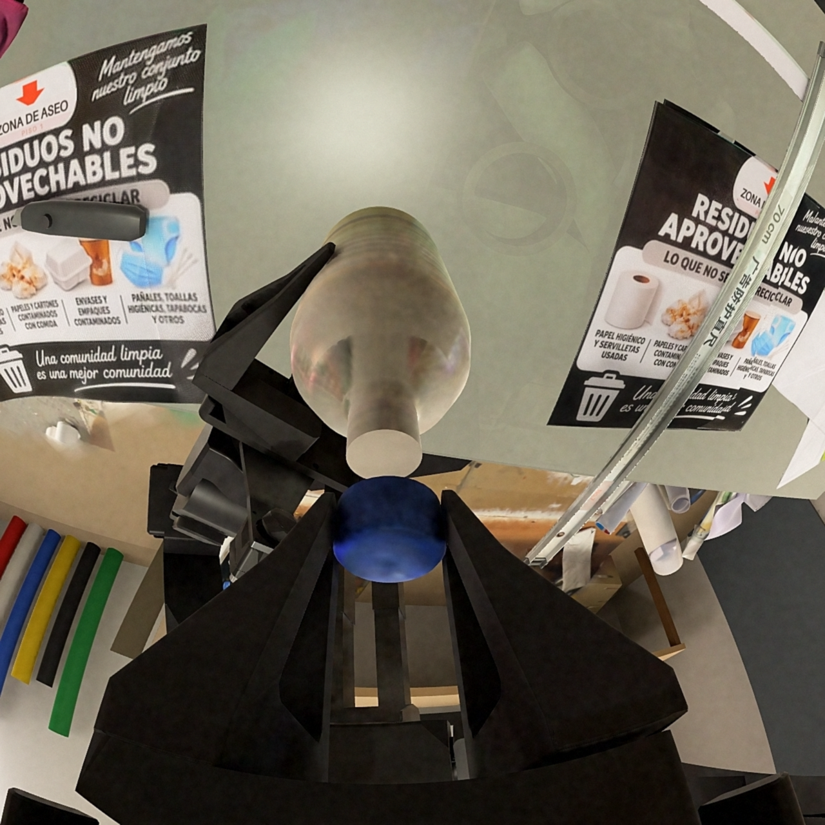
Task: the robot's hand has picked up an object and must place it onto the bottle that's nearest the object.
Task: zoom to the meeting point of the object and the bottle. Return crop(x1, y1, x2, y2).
crop(260, 330, 520, 590)
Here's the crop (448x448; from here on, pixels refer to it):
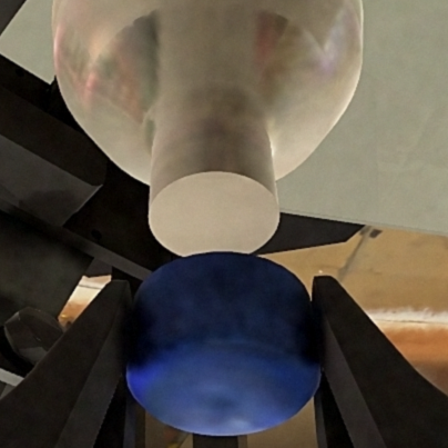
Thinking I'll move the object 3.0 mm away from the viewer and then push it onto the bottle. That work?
Not yet. Tilt the object's rear end 5° away from the viewer, pivoting on its leading end. Then make that move, and push it straight on.
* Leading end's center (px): (222, 313)
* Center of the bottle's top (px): (214, 219)
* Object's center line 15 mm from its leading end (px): (223, 392)
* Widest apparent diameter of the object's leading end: 178 px
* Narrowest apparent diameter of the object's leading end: 114 px
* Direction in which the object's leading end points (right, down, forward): [-0.05, -0.59, 0.81]
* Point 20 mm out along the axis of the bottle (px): (217, 308)
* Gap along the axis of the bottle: 23.1 mm
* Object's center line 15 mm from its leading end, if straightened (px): (226, 396)
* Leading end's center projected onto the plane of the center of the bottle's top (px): (217, 208)
